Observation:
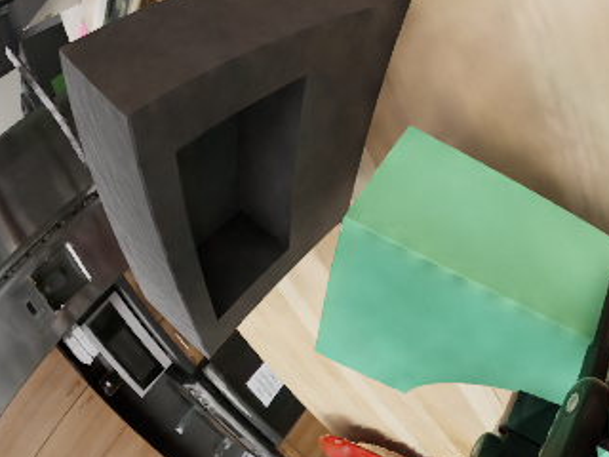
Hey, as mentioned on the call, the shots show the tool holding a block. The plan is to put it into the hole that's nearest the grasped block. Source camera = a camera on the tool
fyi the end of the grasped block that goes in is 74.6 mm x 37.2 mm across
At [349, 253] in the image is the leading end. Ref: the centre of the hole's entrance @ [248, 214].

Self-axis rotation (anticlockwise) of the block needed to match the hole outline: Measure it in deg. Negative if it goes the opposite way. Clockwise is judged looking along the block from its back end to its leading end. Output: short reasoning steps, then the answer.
Across its leading end, its midline runs from [321, 302] to [374, 211]
Matched to the hole, that would run from [321, 302] to [374, 211]
So it's rolled about 0°
Answer: 0
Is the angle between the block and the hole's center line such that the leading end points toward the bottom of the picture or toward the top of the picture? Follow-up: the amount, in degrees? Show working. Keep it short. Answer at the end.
Leading end at [349, 253]
50 mm back along its center line: [498, 325]
If it were straight, that would be at [490, 349]
The difference has a component of 25.5 px toward the top of the picture
At about 3.32 px/mm, that's 25.5 / 3.32 = 7.7 mm
Its back end leans asin(7.7 / 50) = 9° that way, so its leading end points toward the bottom of the picture
Answer: Down, 9°
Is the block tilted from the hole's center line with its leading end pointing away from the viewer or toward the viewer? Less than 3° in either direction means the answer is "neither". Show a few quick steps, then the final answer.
If it were straight, the block would be seen about 75° from end-on
It's seen about 84° from end-on
Its back end leans 84 - 75 = 9° away from the viewer, so its leading end points toward the viewer
Answer: Toward
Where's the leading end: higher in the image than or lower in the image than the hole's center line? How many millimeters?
Higher, 9.0 mm
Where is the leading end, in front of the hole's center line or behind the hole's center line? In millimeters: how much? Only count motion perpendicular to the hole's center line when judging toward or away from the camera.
Behind, 4.5 mm
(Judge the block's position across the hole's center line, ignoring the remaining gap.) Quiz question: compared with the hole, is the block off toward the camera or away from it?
Away from it
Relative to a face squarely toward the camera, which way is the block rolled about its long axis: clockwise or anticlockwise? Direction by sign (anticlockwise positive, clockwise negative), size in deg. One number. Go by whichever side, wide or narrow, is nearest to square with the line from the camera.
-34
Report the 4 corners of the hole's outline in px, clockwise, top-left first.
[175, 151], [307, 74], [289, 247], [217, 321]
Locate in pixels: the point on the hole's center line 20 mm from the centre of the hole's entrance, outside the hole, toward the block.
[294, 250]
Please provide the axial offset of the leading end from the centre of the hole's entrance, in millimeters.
33.1 mm
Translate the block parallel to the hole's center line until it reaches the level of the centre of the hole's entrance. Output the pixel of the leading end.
[270, 194]
